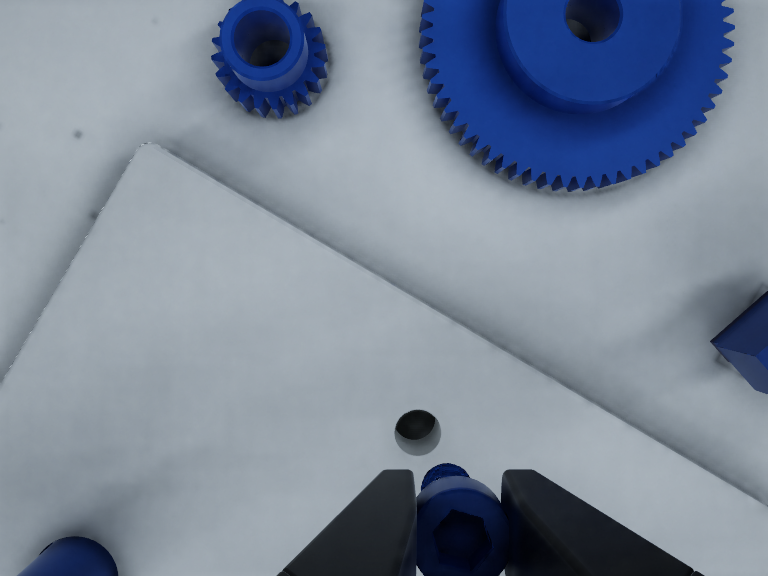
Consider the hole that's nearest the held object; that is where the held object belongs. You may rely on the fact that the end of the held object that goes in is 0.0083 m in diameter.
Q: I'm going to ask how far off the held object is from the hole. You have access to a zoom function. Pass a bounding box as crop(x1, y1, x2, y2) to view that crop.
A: crop(340, 366, 550, 576)
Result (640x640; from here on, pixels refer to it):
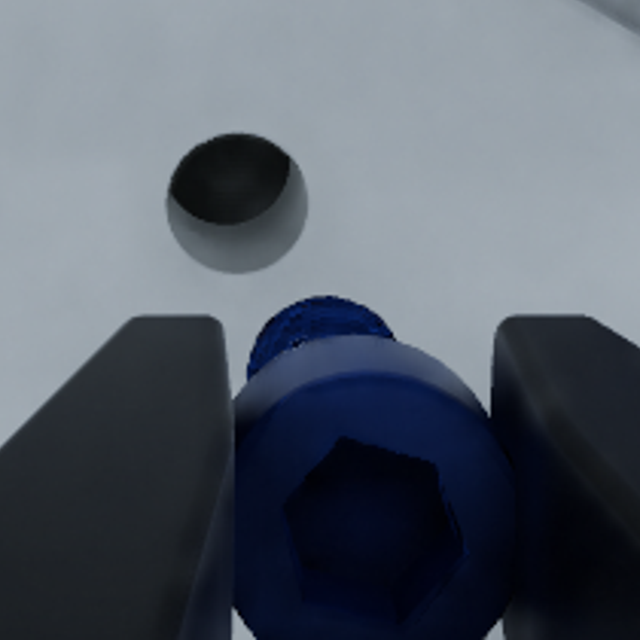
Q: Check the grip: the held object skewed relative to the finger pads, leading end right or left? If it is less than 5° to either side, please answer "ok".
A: ok
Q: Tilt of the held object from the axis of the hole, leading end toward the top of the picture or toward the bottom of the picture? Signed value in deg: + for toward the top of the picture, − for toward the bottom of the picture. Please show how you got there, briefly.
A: Leading end at (324, 372)
20 mm back along its center line: (355, 473)
If it were straight, that would be at (365, 497)
The difference has a component of 23.6 px toward the top of the picture
At about 22.37 px/mm, that's 23.6 / 22.37 = 1.1 mm
Its tail end leans asin(1.1 / 20) = 3° that way, so its leading end points toward the bottom of the picture
Final answer: -3
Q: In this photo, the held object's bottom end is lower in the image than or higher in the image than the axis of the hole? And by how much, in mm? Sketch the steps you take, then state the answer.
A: Leading end at (324, 372), hole at (237, 203)
Gap along the axis ≈ 30.6 mm
Pushed straight in, it lands at (282, 241)
Its miss has a component of 37.9 px toward the bottom of the picture
Scale that way ≈ 15.39 px/mm
Offset = 37.9 / 15.39 = 2.5 mm
Final answer: Lower, 2.5 mm
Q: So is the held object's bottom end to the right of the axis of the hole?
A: Yes
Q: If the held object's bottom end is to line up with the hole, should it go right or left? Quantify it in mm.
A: Left, 2.9 mm
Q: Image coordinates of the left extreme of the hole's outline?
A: (167, 203)
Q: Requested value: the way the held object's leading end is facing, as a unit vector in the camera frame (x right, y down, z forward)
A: [0.01, 0.02, 1.00]
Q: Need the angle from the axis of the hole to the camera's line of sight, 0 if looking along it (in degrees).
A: 12°
